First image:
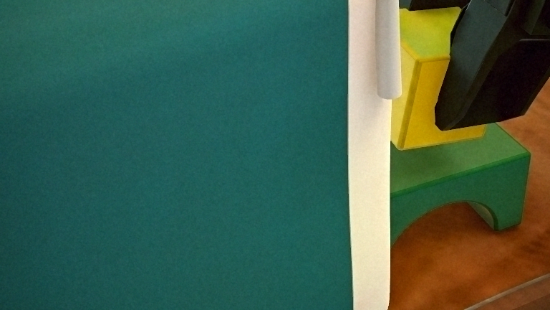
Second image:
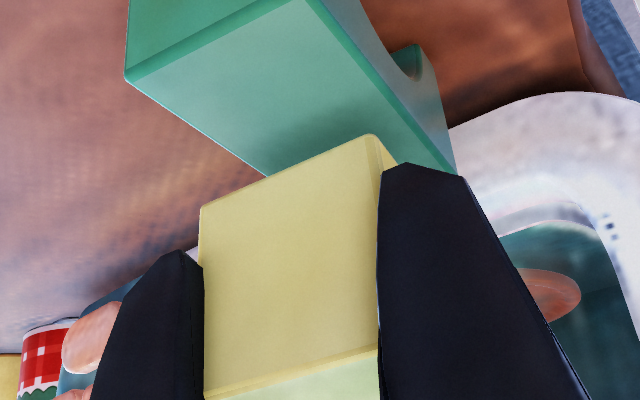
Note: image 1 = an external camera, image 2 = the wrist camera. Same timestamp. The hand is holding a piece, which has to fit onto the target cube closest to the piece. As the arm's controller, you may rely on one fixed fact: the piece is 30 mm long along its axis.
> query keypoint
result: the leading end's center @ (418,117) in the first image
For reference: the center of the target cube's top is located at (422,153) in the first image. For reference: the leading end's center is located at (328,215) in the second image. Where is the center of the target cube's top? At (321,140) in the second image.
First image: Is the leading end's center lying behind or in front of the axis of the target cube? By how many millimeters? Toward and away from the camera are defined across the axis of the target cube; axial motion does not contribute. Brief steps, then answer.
The first image: leading end at (418,117), target cube at (422,153)
The second image: leading end at (328,215), target cube at (321,140)
Let g be the gap along the axis, d the offset away from the first image's camera, and s the offset to the right in the first image
s ≈ -1.8 mm
In the first image it looks 10.7 mm out along the axis: 0.81 g + 0.58 d = 10.7
In the second image it looks -0.3 mm across the axis (right is positive): -1.0 d + 0.08 s = -0.3
Solving: g = 13.1 mm, d = 0.2 mm
So: 0.2 mm behind
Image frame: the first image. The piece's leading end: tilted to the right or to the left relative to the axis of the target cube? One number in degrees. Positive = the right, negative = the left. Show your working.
Leading end at (418,117)
30 mm back along its center line: (438,29)
If it were straight, that would be at (421,28)
The difference has a component of 16.8 px to the right
At about 3.59 px/mm, that's 16.8 / 3.59 = 4.7 mm
Its tail end leans asin(4.7 / 30) = 9° that way, so its leading end points to the left
So: -9
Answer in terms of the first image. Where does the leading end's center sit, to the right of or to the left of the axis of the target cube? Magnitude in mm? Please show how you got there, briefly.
Leading end at (418,117), target cube at (422,153)
Gap along the axis ≈ 13.1 mm
Pushed straight on, it lands at (416,152)
Its miss has a component of 5.8 px to the left
Scale that way ≈ 3.22 px/mm
Offset = 5.8 / 3.22 = 1.8 mm
So: 1.8 mm left
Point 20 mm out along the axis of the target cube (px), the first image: (425,98)
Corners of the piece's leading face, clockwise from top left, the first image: (355,97), (435,87), (484,138), (398,152)
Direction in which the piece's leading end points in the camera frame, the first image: [-0.08, 0.80, 0.59]
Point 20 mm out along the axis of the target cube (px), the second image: (334,251)
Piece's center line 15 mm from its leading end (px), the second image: (337,300)
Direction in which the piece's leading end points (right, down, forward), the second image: [-0.08, -0.81, 0.59]
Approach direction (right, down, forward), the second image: [-0.09, -0.89, 0.45]
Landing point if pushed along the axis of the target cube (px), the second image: (320,146)
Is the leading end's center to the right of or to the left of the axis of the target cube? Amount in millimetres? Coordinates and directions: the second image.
0.3 mm left
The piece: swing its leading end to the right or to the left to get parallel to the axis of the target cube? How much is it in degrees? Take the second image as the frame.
0°
